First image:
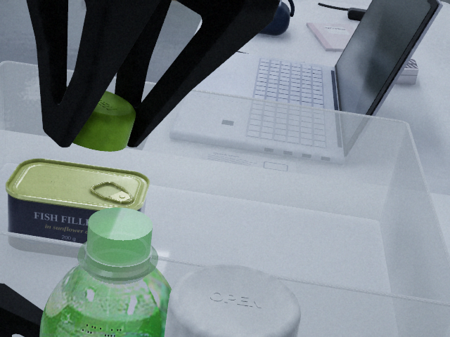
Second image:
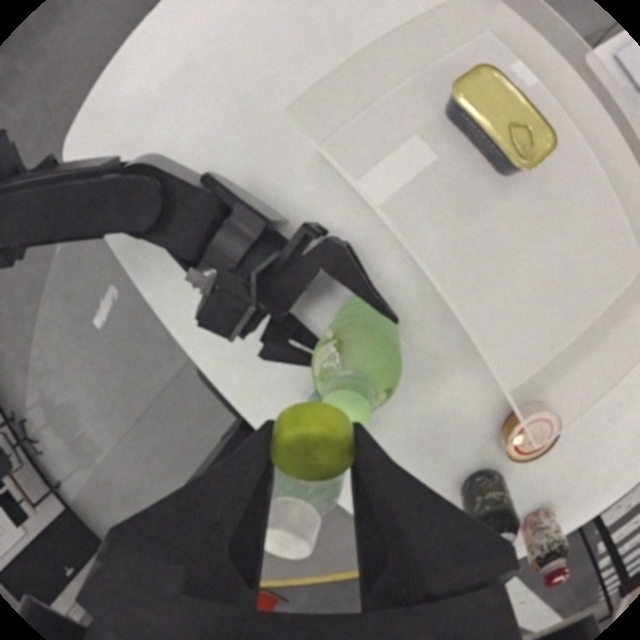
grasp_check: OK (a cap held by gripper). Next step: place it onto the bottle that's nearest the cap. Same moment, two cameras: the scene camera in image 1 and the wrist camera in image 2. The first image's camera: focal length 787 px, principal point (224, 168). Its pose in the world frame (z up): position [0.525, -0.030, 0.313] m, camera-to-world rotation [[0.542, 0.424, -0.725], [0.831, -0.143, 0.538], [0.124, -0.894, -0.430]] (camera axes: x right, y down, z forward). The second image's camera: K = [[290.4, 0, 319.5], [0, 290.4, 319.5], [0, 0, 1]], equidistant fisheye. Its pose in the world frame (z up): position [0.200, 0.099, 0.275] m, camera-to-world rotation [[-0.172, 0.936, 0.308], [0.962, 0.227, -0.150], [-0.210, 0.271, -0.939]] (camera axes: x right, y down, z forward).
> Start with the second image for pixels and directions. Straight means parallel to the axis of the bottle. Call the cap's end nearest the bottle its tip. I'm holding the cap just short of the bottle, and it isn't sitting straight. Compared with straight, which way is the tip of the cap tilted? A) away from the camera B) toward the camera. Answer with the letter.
B

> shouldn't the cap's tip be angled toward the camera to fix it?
no

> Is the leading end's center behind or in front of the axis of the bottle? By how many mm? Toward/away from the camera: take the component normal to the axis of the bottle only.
In front, 11 mm

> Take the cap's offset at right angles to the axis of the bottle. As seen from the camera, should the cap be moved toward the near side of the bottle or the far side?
far

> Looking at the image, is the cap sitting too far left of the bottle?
Yes

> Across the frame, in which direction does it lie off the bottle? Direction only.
left

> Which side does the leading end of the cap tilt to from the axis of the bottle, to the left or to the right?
Left
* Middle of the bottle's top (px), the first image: (120, 223)
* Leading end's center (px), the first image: (89, 132)
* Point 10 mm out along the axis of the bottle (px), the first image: (122, 201)
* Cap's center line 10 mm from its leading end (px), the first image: (96, 109)
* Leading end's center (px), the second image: (313, 432)
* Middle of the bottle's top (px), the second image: (345, 411)
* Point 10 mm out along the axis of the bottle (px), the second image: (342, 423)
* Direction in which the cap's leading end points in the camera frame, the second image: [0.02, -0.38, 0.92]
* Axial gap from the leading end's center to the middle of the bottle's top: 36 mm
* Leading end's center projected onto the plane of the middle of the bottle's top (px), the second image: (330, 387)
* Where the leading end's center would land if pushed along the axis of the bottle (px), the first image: (84, 213)
